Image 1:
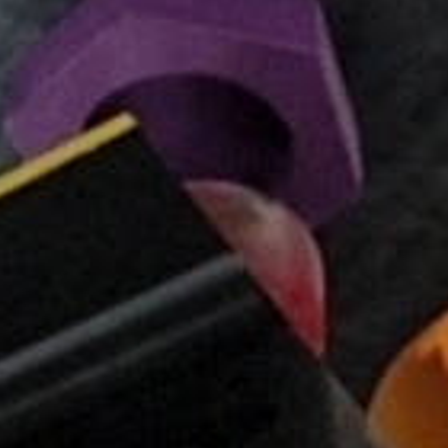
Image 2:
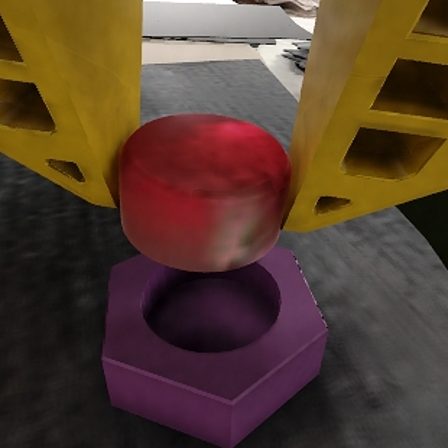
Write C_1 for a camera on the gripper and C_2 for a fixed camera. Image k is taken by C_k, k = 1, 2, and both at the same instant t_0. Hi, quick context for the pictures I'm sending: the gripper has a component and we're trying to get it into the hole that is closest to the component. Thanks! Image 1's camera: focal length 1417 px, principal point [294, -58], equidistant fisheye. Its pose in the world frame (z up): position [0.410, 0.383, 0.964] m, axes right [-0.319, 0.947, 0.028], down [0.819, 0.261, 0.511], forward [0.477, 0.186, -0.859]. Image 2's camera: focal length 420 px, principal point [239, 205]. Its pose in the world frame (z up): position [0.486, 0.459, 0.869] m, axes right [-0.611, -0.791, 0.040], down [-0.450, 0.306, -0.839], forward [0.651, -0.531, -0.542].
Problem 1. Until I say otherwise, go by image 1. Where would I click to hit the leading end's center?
[206, 269]
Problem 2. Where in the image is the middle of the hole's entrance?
[185, 160]
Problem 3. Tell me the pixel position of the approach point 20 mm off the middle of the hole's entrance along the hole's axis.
[181, 248]
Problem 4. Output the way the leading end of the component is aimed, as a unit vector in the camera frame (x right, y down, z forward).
[-0.03, -0.42, 0.91]
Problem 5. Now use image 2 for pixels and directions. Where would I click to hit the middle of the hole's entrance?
[211, 294]
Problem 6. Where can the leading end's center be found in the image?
[202, 219]
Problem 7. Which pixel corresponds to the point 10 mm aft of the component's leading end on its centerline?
[206, 179]
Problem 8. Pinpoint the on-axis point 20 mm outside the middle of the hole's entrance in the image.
[212, 228]
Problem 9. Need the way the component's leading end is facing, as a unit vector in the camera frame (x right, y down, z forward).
[-0.13, 0.80, 0.58]
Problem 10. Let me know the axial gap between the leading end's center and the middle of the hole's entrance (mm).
25
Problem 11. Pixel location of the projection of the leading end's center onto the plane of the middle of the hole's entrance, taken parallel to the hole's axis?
[203, 304]
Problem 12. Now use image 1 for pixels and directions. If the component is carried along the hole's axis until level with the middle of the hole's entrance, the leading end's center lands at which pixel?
[209, 159]
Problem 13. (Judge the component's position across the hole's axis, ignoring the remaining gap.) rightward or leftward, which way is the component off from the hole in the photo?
rightward
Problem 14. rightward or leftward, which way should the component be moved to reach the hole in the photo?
leftward
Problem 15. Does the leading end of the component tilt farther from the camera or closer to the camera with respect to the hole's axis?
farther
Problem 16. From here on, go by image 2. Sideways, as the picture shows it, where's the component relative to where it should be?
Too far left
